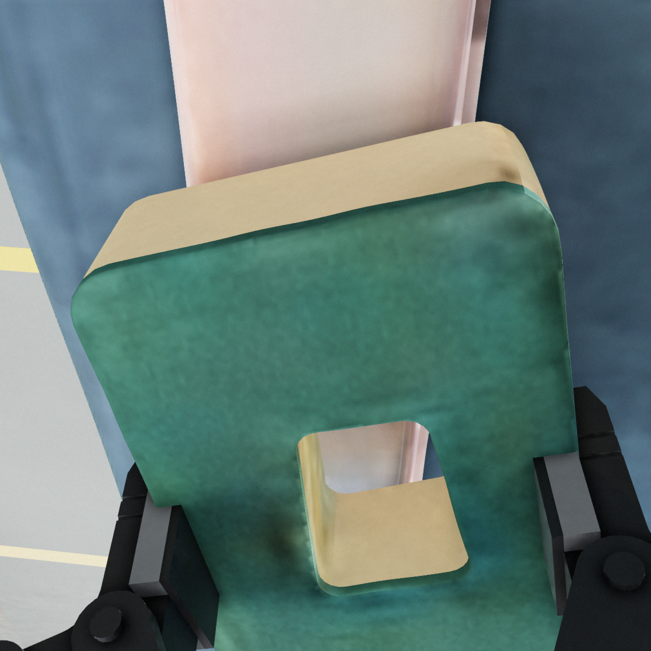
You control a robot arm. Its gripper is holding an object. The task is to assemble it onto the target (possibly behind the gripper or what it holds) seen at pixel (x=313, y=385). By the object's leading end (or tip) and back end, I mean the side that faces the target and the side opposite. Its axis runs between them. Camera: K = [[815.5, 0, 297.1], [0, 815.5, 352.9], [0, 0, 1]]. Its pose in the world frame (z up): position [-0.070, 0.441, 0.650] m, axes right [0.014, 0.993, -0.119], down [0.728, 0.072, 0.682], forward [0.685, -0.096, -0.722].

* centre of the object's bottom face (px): (365, 419)
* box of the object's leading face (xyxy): [98, 108, 571, 619]
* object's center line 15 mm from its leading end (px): (365, 470)
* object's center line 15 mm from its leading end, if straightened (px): (360, 480)
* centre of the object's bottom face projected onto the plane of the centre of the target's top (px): (369, 373)
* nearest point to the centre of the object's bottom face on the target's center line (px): (306, 431)

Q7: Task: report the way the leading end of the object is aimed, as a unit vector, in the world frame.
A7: [0.18, -0.05, -0.98]

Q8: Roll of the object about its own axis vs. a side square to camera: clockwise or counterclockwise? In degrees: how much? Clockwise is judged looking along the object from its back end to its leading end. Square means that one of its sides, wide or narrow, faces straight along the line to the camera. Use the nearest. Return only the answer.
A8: 12 degrees counterclockwise

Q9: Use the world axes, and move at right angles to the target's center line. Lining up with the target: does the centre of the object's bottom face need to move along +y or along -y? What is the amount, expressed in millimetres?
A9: 12 mm -y

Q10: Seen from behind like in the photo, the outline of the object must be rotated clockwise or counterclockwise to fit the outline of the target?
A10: clockwise

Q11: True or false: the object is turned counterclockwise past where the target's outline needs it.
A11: True

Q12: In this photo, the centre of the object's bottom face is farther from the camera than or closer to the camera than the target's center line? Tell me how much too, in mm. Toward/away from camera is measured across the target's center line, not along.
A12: 5 mm closer

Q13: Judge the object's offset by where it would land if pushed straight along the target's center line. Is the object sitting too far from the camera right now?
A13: No

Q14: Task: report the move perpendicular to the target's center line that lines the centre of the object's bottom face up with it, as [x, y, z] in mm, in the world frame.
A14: [4.8, -11.6, 0.0]

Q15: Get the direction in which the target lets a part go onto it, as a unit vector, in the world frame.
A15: [0.00, 0.00, -1.00]

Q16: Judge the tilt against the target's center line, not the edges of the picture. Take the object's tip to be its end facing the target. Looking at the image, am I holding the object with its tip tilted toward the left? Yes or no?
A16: Yes

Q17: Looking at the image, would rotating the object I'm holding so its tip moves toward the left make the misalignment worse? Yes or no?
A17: Yes

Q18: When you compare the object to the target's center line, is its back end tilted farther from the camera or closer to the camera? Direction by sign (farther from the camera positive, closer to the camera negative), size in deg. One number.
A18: -10

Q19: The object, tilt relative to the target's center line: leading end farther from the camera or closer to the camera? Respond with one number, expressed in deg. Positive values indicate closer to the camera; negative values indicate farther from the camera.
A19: -10

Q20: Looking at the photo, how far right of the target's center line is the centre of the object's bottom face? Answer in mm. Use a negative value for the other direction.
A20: 11

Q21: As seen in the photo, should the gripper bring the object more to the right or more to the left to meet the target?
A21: It should bring it more to the left.
